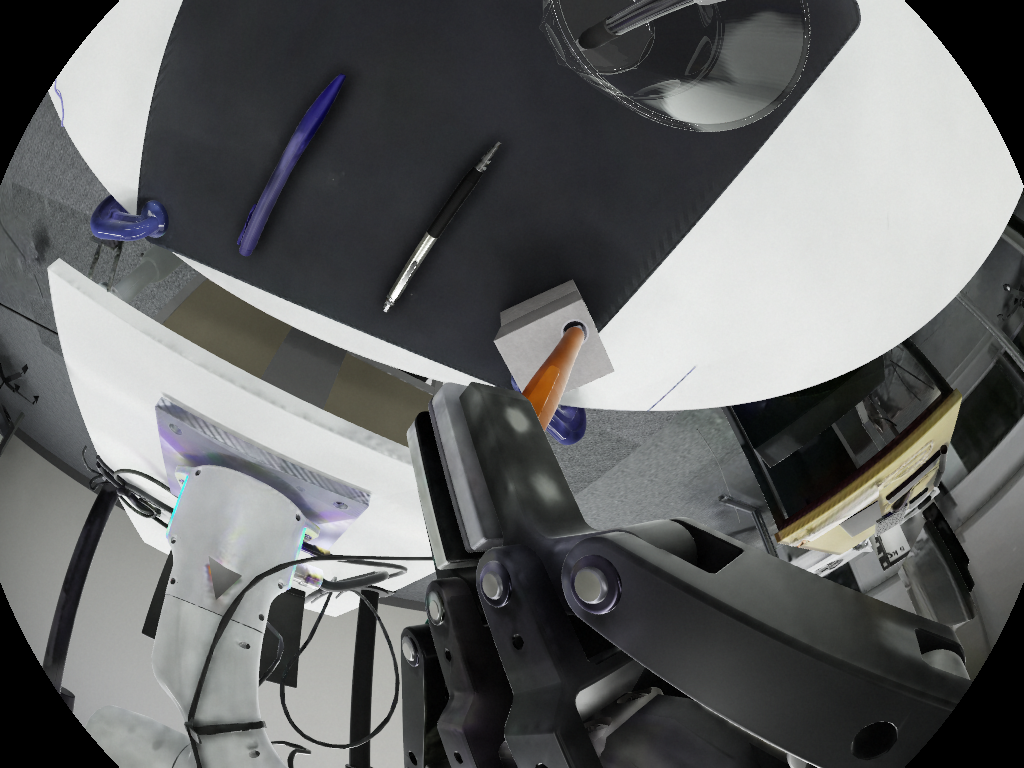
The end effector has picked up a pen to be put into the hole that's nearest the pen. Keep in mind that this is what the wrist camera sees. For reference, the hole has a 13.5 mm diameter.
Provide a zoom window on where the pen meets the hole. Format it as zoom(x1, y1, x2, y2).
zoom(530, 280, 630, 380)
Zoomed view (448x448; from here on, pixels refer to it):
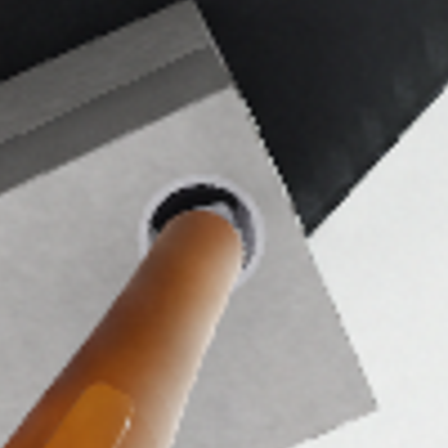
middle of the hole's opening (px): [201, 237]
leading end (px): [221, 213]
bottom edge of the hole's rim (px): [199, 290]
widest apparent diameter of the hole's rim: 109 px
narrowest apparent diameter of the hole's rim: 105 px
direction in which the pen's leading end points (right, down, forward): [0.30, -0.38, 0.88]
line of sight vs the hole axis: 14 degrees

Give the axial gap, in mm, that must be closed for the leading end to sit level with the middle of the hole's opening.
Hard to tell from nearly end-on: about 0 to 8 mm. A look from the side would settle it.
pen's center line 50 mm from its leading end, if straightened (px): [263, 334]
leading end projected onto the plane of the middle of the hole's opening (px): [219, 209]

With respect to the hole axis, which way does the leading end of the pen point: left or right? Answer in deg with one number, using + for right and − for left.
12

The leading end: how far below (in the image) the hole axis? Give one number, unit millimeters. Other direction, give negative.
-3.6

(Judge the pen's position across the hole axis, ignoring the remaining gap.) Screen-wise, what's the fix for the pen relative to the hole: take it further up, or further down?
Take it further down on the screen.

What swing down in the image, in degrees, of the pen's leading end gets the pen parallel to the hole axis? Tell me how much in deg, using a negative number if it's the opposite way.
1
